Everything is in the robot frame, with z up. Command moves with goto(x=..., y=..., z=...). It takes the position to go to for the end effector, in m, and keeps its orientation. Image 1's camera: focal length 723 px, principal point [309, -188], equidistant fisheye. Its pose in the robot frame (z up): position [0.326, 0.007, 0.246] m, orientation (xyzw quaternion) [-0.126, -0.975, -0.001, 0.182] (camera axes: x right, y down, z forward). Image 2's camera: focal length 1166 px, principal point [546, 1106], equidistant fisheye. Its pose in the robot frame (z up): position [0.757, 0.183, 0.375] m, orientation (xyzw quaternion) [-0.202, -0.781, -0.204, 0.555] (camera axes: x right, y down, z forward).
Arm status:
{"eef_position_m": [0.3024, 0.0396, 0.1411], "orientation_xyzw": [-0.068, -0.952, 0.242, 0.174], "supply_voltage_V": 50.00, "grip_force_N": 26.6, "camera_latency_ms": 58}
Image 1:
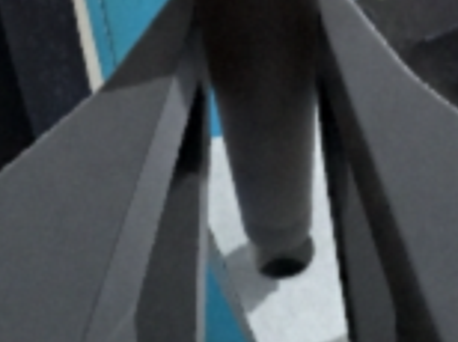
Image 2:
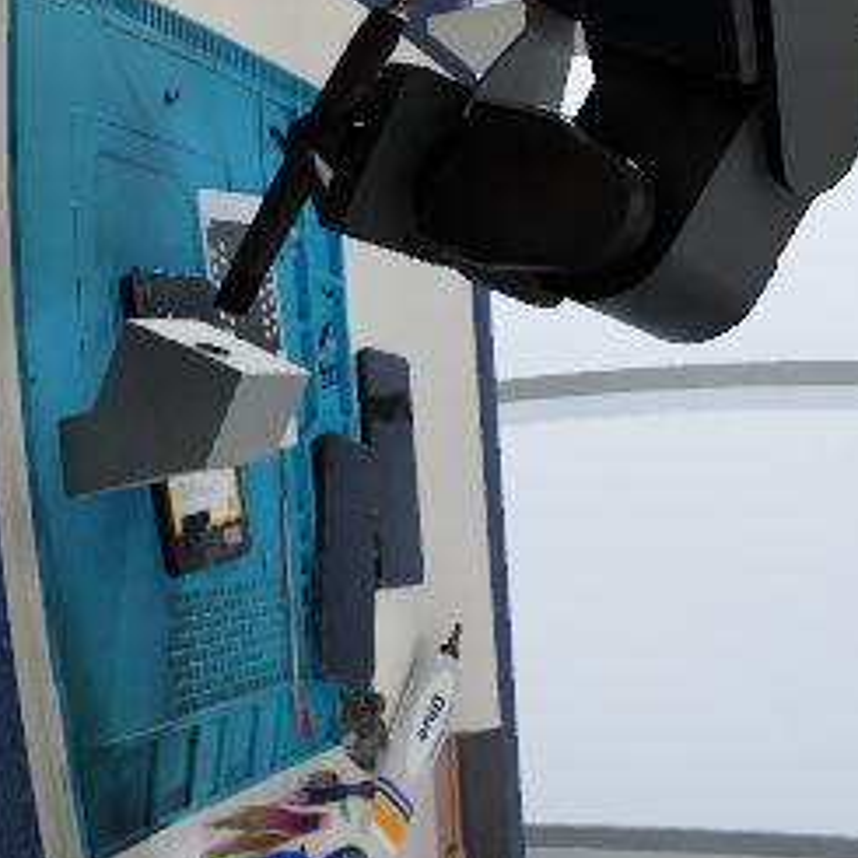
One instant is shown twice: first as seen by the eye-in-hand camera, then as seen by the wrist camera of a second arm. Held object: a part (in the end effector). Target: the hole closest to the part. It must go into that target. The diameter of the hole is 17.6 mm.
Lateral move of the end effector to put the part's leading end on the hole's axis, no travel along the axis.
goto(x=0.3022, y=0.0394, z=0.1408)
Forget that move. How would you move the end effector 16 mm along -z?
goto(x=0.3024, y=0.0396, z=0.1251)
